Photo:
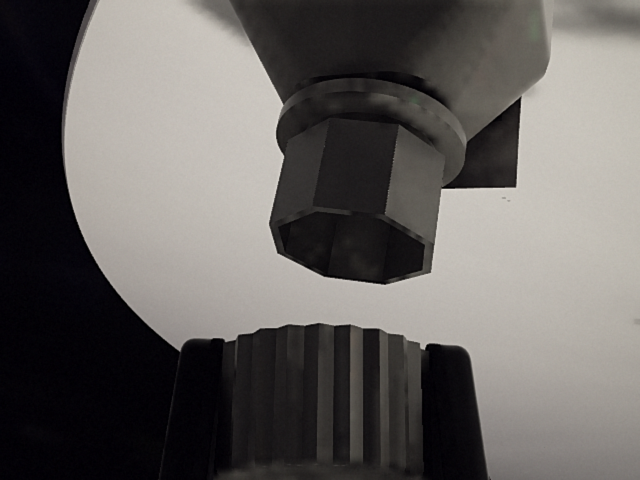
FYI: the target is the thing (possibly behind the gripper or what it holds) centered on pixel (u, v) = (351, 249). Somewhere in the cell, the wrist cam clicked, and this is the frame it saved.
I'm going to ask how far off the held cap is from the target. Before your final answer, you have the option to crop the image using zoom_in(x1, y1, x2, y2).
zoom_in(190, 90, 580, 480)
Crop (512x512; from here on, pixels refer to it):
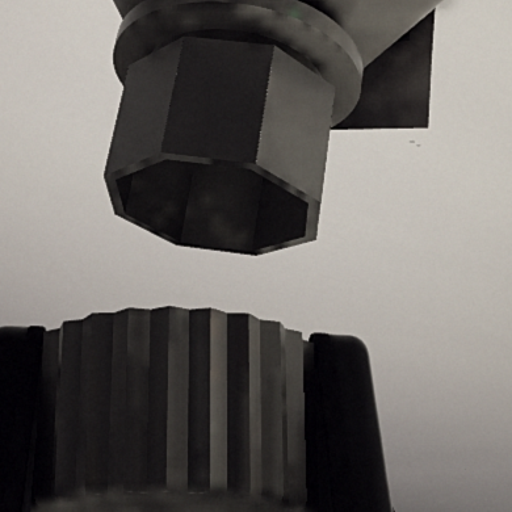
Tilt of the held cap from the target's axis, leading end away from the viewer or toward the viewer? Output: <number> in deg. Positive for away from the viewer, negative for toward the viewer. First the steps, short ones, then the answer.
Leading end at (175, 354)
10 mm back along its center line: (173, 439)
If it were straight, that would be at (160, 438)
The difference has a component of 0.4 px toward the viewer
At about 1.86 px/mm, that's 0.4 / 1.86 = 0.2 mm
Its rear end leans asin(0.2 / 10) = 1° that way, so its leading end points away from the viewer
Answer: 1
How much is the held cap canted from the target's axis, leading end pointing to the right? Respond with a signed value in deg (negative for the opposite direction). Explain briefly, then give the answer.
Leading end at (175, 354)
10 mm back along its center line: (173, 439)
If it were straight, that would be at (160, 438)
The difference has a component of 13.7 px to the right
At about 8.79 px/mm, that's 13.7 / 8.79 = 1.6 mm
Its rear end leans asin(1.6 / 10) = 9° that way, so its leading end points to the left
Answer: -9
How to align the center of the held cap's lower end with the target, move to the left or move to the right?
Right
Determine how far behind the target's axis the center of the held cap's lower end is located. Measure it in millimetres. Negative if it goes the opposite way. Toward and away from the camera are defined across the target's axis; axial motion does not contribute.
4.8
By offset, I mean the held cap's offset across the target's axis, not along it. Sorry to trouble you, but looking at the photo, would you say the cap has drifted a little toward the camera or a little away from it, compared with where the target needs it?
away
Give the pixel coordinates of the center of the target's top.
(212, 209)
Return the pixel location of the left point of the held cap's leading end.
(34, 350)
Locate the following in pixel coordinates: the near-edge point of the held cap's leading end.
(182, 305)
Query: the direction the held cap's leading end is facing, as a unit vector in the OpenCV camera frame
[0.02, -0.89, 0.45]
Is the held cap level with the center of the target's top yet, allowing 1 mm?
No
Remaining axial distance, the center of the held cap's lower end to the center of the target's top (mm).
17.2 mm
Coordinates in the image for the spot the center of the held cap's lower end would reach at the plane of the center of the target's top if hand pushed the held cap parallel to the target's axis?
(198, 223)
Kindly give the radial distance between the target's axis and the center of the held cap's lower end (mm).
5.0
